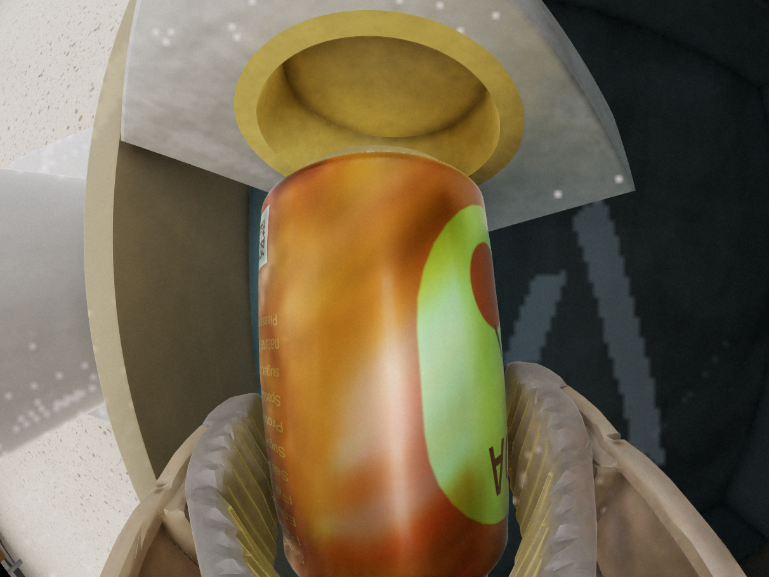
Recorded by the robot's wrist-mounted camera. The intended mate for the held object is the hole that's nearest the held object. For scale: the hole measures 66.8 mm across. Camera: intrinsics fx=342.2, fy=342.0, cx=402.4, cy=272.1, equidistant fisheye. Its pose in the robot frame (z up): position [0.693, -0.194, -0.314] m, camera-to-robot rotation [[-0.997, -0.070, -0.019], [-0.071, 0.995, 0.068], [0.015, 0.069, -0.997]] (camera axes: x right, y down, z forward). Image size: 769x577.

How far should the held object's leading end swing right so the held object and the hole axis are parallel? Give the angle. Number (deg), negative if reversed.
8
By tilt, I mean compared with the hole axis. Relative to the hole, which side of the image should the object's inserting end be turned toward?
Right
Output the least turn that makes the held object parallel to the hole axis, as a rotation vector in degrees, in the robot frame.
[4, 3, -7]
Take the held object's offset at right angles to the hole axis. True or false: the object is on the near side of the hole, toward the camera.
False
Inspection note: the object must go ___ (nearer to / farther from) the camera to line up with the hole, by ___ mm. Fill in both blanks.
Nearer to, 17 mm
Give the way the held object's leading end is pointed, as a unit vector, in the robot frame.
[0.13, -0.95, -0.28]
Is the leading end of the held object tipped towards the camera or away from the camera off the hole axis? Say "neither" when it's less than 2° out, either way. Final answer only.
towards
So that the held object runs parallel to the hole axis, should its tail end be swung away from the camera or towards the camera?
towards
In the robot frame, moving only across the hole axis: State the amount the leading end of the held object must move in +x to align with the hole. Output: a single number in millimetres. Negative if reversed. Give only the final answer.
-1
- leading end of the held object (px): [371, 187]
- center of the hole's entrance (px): [376, 135]
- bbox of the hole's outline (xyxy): [256, 35, 500, 194]
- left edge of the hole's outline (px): [258, 127]
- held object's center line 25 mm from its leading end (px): [375, 266]
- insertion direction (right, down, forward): [0.06, -0.96, 0.28]
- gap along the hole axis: 7 mm
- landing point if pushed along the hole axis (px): [374, 169]
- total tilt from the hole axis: 9°
